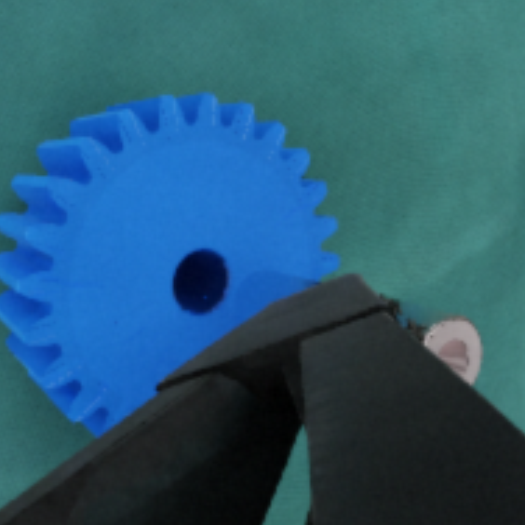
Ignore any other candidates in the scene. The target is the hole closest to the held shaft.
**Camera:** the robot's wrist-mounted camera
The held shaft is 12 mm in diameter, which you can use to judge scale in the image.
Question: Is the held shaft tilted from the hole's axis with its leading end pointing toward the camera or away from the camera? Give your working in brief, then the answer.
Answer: If it were straight, the held shaft would be seen about 38° from end-on
It's seen about 30° from end-on
Its rear end leans 38 - 30 = 8° toward the camera, so its leading end points away from the camera
So: away
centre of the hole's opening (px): [202, 282]
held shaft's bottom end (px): [261, 301]
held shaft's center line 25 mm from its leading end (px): [337, 325]
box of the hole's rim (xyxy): [174, 251, 228, 313]
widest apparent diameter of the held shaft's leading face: 64 px
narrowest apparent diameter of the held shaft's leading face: 55 px
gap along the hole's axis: 21.8 mm
